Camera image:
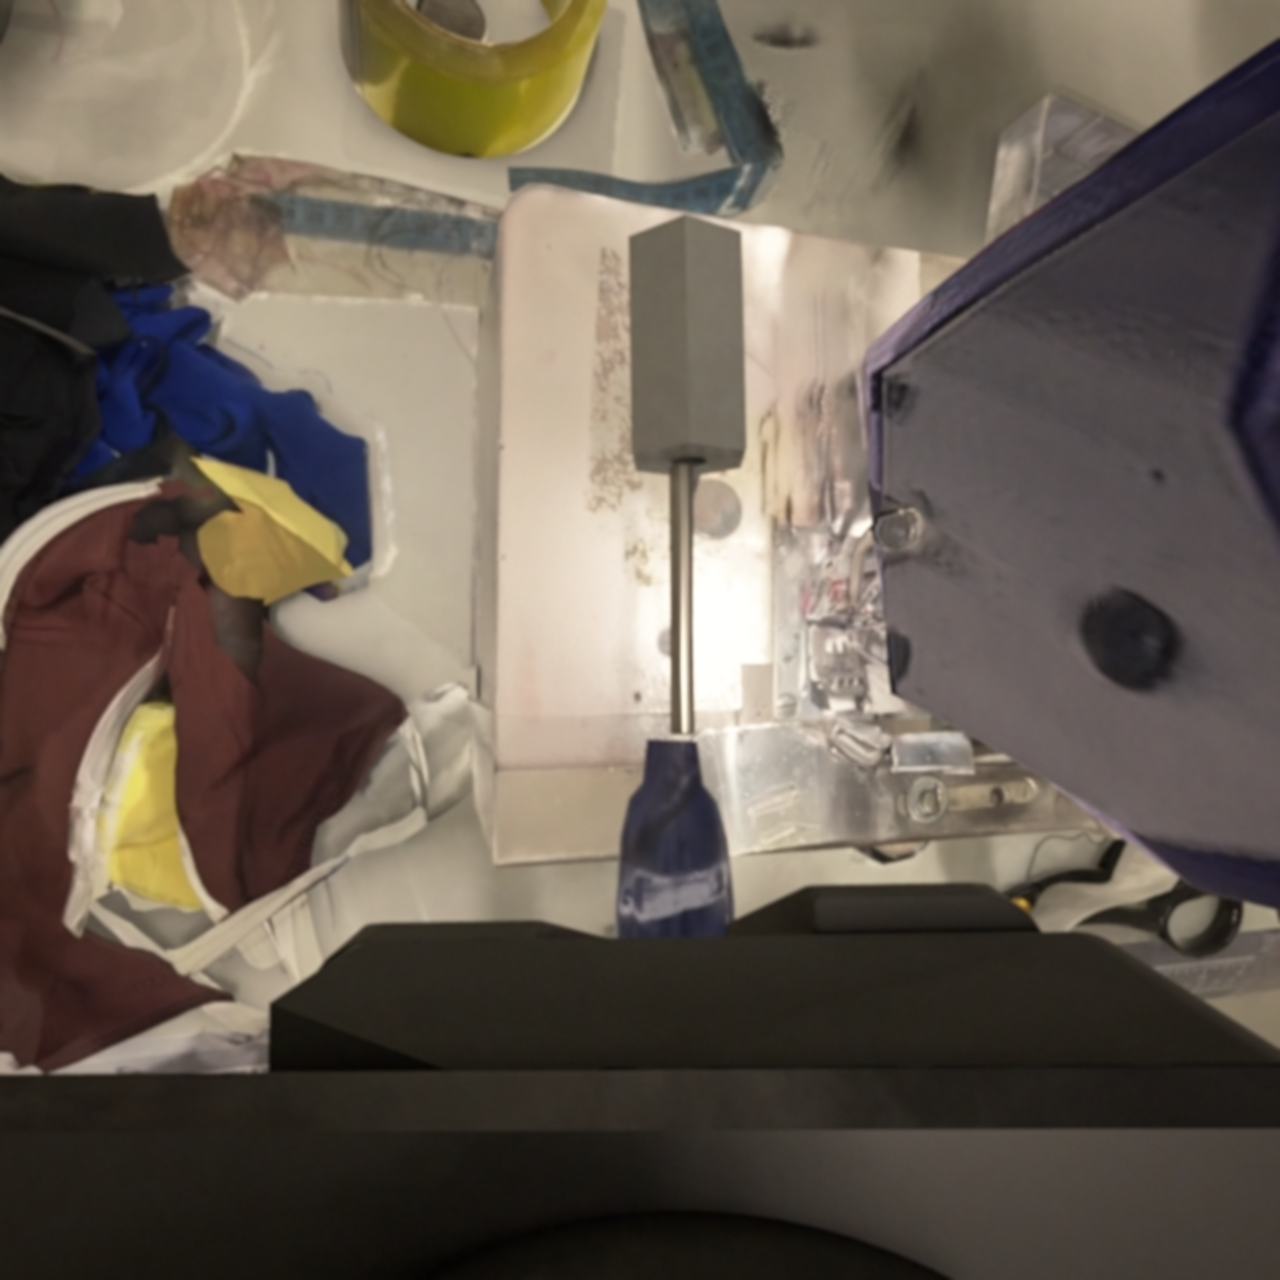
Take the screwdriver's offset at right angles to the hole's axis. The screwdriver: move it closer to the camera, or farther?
Farther
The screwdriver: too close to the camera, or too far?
Too close
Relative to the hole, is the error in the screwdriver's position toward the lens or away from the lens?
Toward the lens
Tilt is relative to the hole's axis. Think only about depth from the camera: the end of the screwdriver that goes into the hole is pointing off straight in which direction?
Away from the camera
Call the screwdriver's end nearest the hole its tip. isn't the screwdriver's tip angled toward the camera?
no
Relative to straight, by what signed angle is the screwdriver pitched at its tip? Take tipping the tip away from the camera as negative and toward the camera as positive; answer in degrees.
-3°
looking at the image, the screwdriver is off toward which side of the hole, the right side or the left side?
the left side
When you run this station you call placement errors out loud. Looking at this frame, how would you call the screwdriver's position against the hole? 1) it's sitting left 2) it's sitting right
1
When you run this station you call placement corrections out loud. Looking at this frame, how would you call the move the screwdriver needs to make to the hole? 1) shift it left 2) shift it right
2
